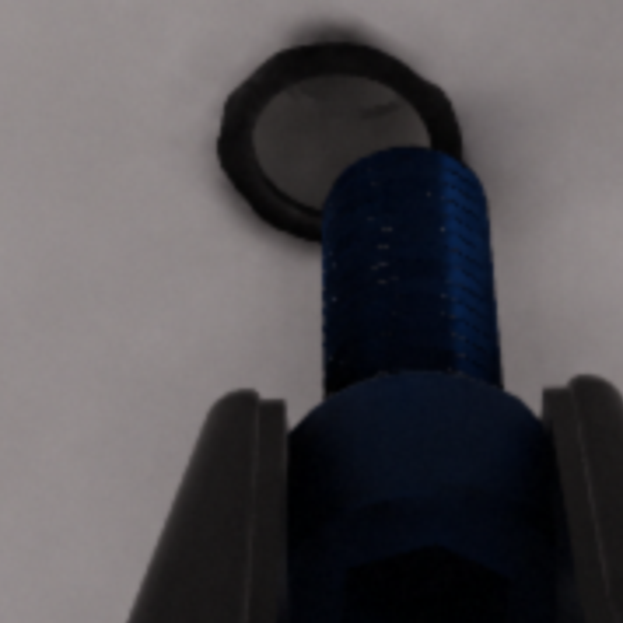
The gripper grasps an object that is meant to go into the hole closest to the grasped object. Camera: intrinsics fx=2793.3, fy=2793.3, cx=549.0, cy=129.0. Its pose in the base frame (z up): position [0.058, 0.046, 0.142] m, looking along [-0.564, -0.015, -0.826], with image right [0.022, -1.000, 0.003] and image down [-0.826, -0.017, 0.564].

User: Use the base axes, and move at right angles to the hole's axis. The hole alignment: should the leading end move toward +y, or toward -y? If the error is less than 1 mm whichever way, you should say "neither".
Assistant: +y

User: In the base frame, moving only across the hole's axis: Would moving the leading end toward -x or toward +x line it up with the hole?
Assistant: +x

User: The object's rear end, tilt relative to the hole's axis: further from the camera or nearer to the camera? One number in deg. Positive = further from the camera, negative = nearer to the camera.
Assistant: 0

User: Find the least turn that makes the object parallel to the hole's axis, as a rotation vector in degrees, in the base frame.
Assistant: [-4, 0, 0]

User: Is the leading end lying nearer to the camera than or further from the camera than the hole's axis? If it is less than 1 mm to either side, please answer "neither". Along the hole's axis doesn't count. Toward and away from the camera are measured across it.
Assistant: Further

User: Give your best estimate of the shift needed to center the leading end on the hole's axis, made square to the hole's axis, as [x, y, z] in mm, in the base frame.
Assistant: [2.2, 3.2, 0.0]

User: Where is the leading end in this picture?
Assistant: (405, 206)

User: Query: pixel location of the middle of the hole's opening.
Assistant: (341, 149)

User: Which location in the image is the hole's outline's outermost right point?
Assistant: (430, 156)

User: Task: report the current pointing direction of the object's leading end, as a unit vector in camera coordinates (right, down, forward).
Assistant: [-0.07, -0.56, 0.82]

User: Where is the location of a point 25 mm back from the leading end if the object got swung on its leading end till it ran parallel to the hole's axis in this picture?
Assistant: (381, 559)

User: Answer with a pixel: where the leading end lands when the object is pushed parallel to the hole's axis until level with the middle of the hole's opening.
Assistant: (406, 186)

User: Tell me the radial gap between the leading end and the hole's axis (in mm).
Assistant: 3.8 mm
